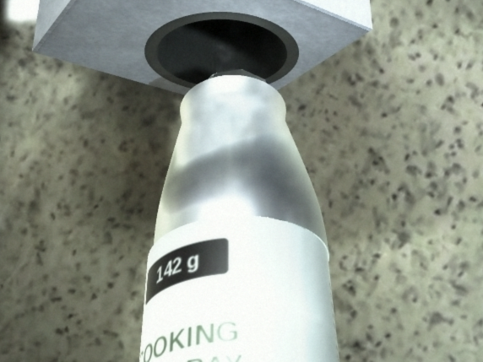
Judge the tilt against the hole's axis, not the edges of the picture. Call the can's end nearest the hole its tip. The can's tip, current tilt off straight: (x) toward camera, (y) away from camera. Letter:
y
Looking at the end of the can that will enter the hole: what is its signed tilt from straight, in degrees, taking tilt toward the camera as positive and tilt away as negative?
-15°
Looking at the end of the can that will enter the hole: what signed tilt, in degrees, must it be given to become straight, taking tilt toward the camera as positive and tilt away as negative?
15°
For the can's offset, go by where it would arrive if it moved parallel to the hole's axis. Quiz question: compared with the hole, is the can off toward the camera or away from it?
Away from it
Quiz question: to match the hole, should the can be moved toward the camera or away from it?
Toward it
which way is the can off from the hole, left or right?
right
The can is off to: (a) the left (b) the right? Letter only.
b
